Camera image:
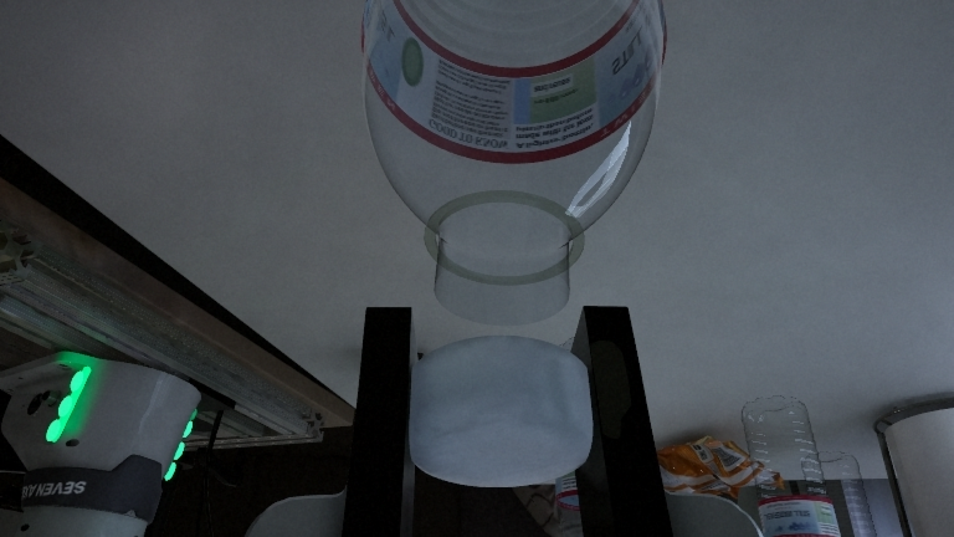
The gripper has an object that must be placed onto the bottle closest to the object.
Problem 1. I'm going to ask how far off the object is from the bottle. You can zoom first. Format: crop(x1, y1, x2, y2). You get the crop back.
crop(330, 180, 640, 490)
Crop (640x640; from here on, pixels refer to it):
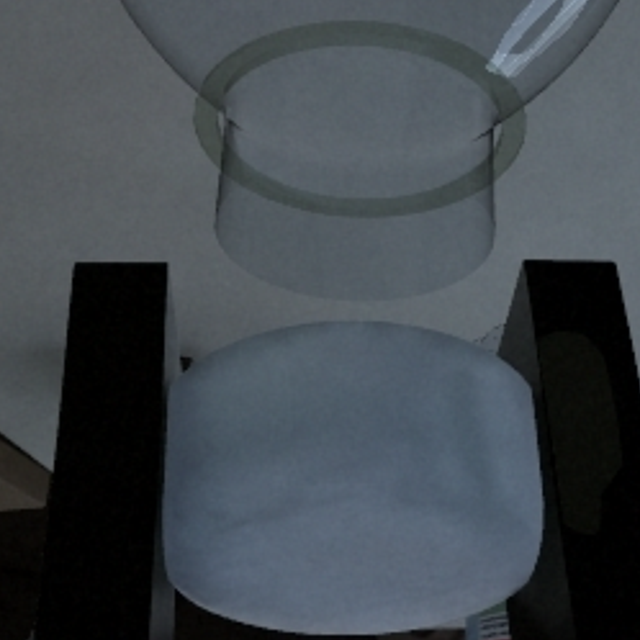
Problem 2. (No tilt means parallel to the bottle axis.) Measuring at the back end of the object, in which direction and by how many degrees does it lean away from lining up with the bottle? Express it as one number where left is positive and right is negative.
-3.7°
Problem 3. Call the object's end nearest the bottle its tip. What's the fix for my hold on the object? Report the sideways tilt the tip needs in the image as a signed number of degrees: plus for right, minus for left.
3.7°
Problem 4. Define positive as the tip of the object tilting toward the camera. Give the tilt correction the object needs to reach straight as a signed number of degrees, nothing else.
7.1
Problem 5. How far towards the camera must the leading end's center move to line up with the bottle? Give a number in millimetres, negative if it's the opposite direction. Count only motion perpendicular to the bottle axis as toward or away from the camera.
2.0
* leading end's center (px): (346, 421)
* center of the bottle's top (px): (353, 237)
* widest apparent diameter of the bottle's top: 280 px
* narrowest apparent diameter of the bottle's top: 141 px
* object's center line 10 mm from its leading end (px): (350, 548)
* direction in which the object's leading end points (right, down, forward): [-0.01, -0.77, 0.64]
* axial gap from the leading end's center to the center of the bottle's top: 14.8 mm
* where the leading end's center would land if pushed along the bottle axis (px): (354, 249)
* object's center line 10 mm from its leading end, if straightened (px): (340, 554)
